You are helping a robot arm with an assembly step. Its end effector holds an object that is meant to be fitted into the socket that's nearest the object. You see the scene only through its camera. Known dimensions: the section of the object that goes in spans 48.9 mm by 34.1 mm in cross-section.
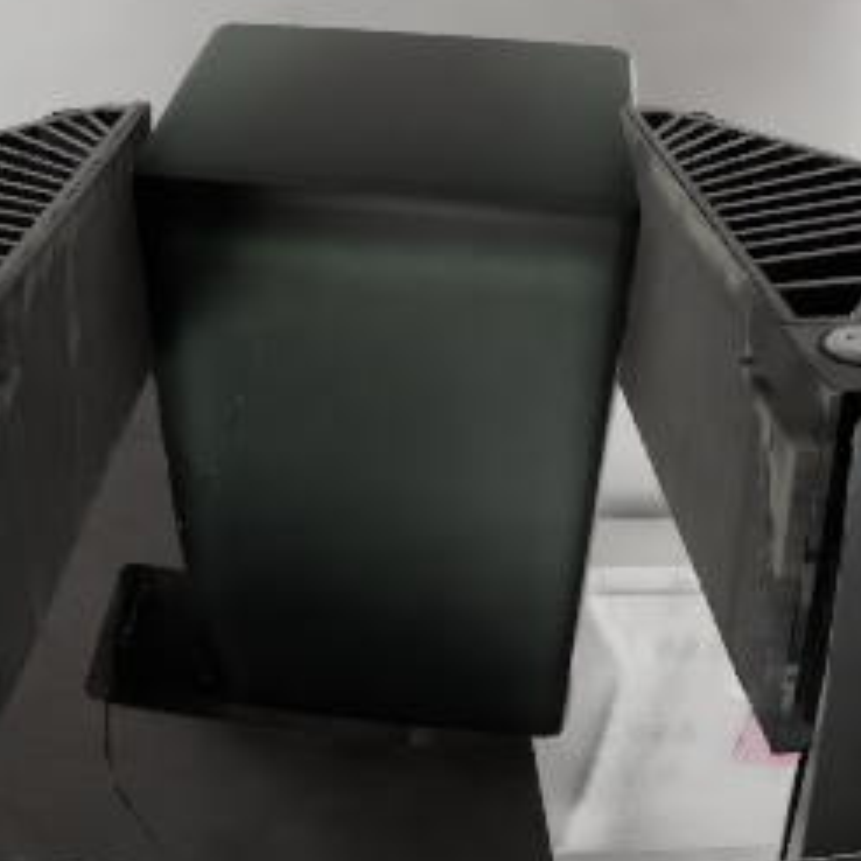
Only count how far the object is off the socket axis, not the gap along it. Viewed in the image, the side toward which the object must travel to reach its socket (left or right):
Left

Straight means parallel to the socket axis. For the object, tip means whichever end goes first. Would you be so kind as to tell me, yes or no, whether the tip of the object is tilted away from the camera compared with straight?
Yes

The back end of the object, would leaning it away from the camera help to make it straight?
Yes

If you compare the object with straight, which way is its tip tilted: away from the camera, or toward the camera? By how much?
Away from the camera, 18 degrees

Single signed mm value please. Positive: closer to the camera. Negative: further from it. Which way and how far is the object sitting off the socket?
2

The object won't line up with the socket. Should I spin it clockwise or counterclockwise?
Spin it 7° counterclockwise.

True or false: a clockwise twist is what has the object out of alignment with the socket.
True

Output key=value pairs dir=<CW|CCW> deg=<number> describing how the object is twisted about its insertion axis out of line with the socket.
dir=CW deg=7

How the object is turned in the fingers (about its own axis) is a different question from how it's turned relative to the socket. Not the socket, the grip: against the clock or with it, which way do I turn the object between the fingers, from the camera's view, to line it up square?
against

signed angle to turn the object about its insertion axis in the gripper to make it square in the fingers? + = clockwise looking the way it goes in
-8°

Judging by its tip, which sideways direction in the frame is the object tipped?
Right

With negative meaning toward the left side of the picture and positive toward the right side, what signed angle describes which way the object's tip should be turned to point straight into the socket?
-8°

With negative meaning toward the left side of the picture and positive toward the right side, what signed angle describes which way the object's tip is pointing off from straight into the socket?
+8°
